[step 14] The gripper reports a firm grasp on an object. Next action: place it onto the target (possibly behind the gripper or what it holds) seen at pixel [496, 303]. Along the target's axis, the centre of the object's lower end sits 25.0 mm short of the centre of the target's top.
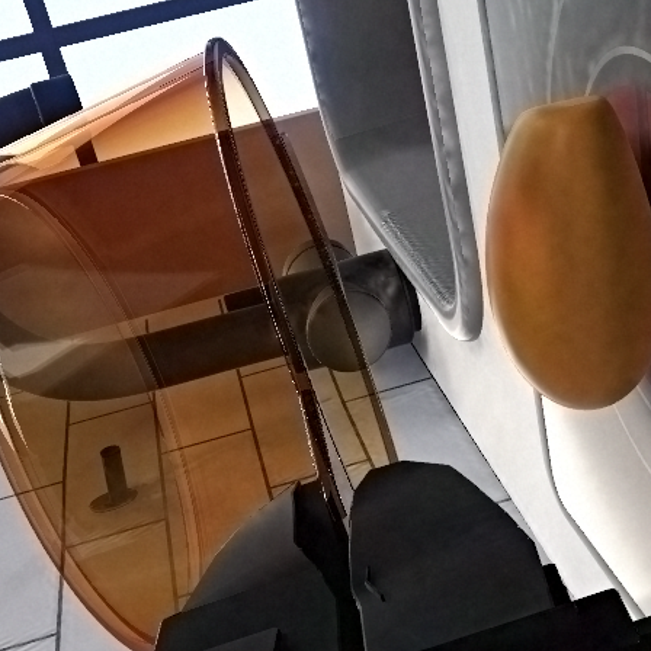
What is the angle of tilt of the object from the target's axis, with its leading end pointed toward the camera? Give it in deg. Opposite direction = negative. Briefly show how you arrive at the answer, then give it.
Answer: If it were straight, the object would be seen about 85° from end-on
It's seen about 96° from end-on
Its tail end leans 96 - 85 = 11° away from the camera, so its leading end points toward the camera
Answer: 11

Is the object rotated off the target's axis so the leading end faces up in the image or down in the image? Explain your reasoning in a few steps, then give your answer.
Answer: Leading end at [334, 334]
30 mm back along its center line: [143, 402]
If it were straight, that would be at [131, 390]
The difference has a component of 14.3 px down in the image
At about 6.99 px/mm, that's 14.3 / 6.99 = 2.0 mm
Its tail end leans asin(2.0 / 30) = 4° that way, so its leading end points up in the image
Answer: up

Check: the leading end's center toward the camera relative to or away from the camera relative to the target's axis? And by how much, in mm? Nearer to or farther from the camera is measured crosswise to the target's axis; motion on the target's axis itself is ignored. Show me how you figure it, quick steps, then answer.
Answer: Leading end at [334, 334], target at [496, 303]
Gap along the axis ≈ 25.0 mm
Pushed straight on, it lands at [498, 289]
Its miss has a component of 5.2 px toward the camera
Scale that way ≈ 1.52 px/mm
Offset = 5.2 / 1.52 = 3.4 mm
Answer: toward, 3.4 mm

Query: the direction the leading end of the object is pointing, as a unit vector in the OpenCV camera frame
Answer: [0.94, -0.32, -0.08]

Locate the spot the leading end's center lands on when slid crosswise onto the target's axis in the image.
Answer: [336, 347]

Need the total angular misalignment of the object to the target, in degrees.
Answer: 11 degrees
